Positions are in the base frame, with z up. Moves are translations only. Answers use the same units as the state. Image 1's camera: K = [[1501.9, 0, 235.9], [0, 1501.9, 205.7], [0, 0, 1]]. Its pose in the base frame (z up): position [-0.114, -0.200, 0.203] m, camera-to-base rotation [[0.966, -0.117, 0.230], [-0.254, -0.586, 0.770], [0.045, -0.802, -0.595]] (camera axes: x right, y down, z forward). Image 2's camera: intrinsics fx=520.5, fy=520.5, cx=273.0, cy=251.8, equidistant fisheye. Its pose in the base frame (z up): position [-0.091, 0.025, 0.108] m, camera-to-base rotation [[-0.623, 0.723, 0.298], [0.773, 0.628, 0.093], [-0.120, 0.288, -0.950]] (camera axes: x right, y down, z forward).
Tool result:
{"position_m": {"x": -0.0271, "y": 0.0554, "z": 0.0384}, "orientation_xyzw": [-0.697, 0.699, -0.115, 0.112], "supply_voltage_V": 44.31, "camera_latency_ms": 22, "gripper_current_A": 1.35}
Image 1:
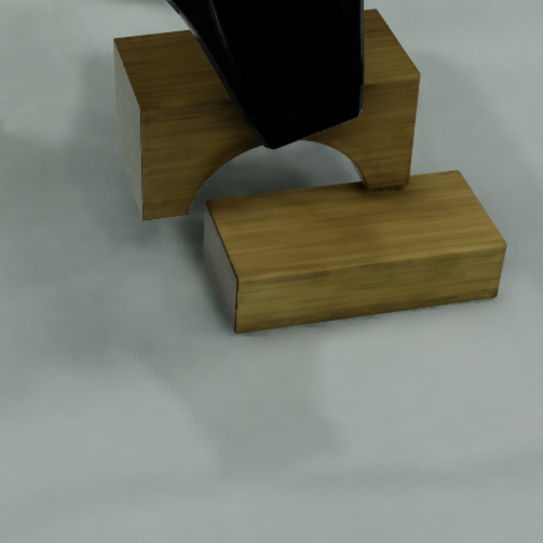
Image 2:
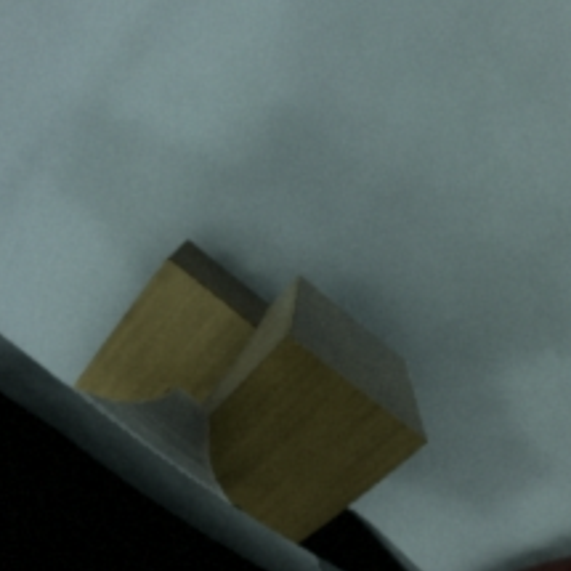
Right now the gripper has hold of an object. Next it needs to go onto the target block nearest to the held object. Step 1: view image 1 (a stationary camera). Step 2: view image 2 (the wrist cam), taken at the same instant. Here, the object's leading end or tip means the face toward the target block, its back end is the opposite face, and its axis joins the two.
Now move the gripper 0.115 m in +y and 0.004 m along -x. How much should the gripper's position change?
{"x": -0.0040, "y": 0.1150, "z": 0.0000}
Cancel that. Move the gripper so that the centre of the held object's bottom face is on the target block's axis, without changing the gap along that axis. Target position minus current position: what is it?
{"x": 0.0143, "y": -0.0222, "z": 0.0000}
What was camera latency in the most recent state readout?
22 ms
